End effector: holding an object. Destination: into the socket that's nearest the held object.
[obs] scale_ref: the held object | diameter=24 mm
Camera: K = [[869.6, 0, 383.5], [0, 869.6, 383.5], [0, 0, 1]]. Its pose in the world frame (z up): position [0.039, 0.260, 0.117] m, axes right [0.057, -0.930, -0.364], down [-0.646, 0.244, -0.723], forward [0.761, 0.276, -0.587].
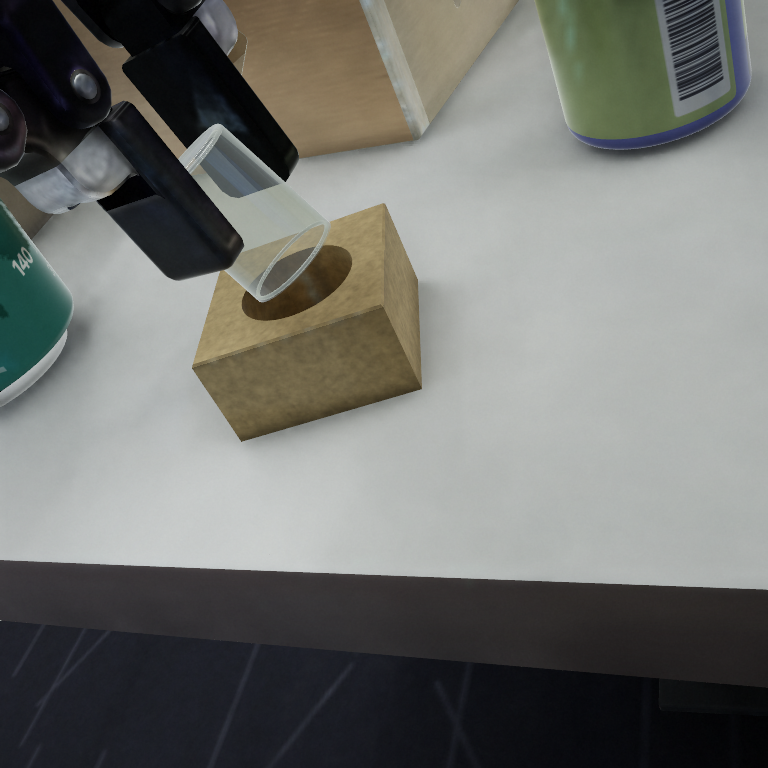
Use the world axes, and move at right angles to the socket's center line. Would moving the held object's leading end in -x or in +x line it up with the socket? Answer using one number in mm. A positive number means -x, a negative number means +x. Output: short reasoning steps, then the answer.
Move right ≈ -1.6 mm, along [0.38, -0.93, 0.00]
Move away from the camera ≈ 0.3 mm, along [0.93, 0.38, 0.00]
x: -1.6 × 0.38 + 0.3 × 0.93 = -0.3 mm
=> +0.3
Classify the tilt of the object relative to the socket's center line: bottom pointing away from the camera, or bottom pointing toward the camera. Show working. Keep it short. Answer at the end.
If it were straight, the object would be seen about 64° from end-on
It's seen about 75° from end-on
Its top leans 75 - 64 = 11° away from the camera, so its bottom points toward the camera
=> Toward
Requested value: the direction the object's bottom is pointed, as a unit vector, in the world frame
[-0.03, -0.38, -0.93]
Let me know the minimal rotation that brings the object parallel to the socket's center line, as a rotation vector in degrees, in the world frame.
[22, -2, 0]
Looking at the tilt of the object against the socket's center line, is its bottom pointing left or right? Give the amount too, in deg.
Right, 20°
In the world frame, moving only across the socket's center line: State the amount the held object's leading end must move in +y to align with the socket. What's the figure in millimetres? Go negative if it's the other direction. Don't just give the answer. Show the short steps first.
Move right ≈ -1.6 mm, along [0.38, -0.93, 0.00]
Move away from the camera ≈ 0.3 mm, along [0.93, 0.38, 0.00]
y: -1.6 × -0.93 + 0.3 × 0.38 = 1.6 mm
=> +1.6
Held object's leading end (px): [293, 261]
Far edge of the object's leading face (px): [288, 246]
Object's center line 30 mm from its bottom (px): [190, 168]
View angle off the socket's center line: 63°
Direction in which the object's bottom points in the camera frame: [0.69, 0.60, 0.42]
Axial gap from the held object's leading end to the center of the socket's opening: 5.0 mm
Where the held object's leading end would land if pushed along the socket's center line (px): [302, 278]
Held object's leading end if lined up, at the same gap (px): [286, 263]
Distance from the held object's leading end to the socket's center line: 1.6 mm
